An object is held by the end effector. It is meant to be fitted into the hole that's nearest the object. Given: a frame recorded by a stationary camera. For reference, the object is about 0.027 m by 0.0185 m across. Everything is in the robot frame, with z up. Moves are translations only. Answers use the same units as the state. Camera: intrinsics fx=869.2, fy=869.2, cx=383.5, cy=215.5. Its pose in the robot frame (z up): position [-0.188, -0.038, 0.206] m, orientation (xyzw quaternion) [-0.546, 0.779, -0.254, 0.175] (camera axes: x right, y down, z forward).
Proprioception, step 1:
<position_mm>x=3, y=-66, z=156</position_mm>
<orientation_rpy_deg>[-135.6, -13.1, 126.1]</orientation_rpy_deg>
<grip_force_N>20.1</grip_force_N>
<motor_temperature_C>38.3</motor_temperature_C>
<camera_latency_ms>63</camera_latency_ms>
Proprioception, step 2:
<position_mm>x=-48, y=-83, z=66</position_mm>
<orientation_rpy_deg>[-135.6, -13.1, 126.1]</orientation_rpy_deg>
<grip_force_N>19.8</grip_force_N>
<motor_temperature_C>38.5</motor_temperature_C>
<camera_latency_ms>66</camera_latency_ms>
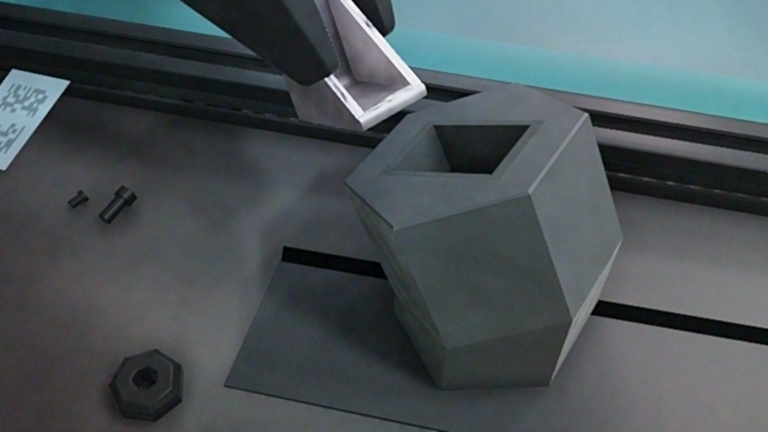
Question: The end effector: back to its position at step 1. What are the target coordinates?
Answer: x=3, y=-66, z=156
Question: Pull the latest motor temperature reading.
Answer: 38.5 C
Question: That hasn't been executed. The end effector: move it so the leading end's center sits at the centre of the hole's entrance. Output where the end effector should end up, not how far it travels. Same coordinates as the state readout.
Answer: x=-62, y=-102, z=60
